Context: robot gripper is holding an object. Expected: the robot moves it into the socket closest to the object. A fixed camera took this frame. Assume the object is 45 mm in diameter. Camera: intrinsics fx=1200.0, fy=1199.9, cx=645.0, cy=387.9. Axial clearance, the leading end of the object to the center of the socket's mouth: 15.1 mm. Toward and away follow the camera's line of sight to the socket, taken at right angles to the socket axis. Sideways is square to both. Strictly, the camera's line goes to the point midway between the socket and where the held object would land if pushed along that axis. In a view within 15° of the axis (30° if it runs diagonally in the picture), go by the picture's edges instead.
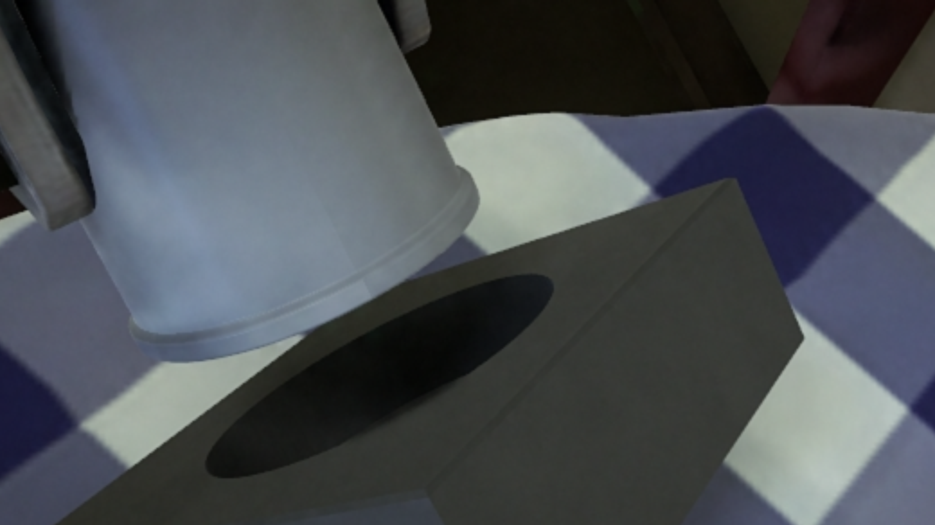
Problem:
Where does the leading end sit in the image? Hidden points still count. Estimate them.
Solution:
[312, 263]

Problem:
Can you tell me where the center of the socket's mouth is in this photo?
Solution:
[381, 367]

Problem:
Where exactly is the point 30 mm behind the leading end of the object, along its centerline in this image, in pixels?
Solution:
[191, 30]

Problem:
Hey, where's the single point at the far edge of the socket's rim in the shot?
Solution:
[362, 335]

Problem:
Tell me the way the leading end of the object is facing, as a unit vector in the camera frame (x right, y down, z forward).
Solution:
[0.32, 0.82, 0.47]

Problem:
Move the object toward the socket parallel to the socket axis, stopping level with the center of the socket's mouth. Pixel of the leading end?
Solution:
[371, 367]

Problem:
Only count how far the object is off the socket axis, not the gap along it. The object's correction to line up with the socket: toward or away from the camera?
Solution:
Toward

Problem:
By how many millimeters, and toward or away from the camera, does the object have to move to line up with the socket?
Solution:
3 mm toward the camera.

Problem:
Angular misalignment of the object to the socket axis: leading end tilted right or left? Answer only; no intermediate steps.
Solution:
left

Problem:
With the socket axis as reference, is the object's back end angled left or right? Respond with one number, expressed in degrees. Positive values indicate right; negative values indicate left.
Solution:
+3

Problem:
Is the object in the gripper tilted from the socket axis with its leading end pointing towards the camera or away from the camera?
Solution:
away

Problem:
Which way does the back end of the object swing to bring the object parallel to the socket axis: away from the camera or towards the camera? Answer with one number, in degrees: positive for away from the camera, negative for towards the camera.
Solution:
+9

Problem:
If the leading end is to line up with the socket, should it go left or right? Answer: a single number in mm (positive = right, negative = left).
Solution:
+1
